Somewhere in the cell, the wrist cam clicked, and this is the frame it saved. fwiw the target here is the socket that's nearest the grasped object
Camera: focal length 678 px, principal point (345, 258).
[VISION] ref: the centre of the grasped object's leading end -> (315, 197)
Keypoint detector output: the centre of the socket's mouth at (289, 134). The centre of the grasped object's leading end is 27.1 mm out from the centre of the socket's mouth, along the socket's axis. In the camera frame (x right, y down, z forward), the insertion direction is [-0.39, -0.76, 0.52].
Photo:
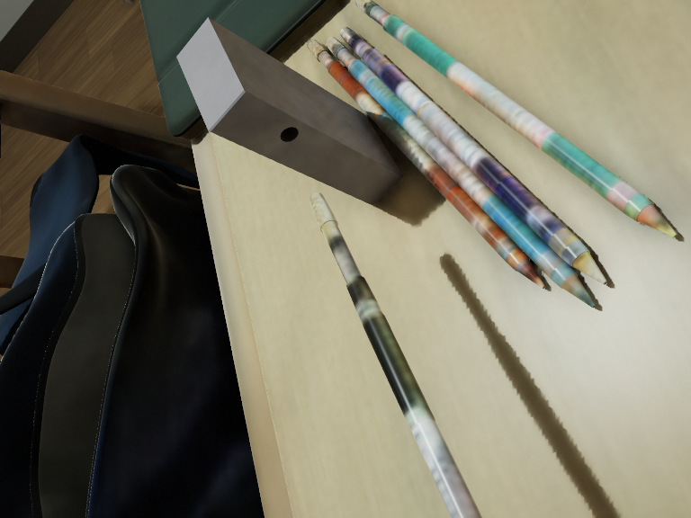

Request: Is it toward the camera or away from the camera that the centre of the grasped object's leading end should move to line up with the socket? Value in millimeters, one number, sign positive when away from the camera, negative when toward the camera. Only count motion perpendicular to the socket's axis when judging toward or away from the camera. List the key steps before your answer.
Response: Leading end at (315, 197), socket at (289, 134)
Gap along the axis ≈ 27.1 mm
Pushed straight in, it lands at (289, 147)
Its miss has a component of 12.1 px away from the camera
Scale that way ≈ 1.78 px/mm
Offset = 12.1 / 1.78 = 6.8 mm
Answer: -6.8
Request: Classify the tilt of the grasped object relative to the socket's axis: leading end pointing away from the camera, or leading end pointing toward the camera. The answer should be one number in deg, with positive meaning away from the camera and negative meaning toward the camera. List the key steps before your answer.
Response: If it were straight, the grasped object would be seen about 53° from end-on
It's seen about 49° from end-on
Its rear end leans 53 - 49 = 4° toward the camera, so its leading end points away from the camera
Answer: 4
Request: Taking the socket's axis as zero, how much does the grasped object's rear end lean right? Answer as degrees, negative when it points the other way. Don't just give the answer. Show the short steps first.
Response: Leading end at (315, 197)
50 mm back along its center line: (365, 302)
If it were straight, that would be at (370, 304)
The difference has a component of 3.8 px left
At about 3.04 px/mm, that's 3.8 / 3.04 = 1.2 mm
Its rear end leans asin(1.2 / 50) = 1° that way, so its leading end points right
Answer: -1
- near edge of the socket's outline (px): (286, 128)
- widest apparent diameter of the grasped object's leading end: 15 px
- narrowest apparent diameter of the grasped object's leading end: 10 px
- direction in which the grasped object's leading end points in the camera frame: [-0.35, -0.74, 0.57]
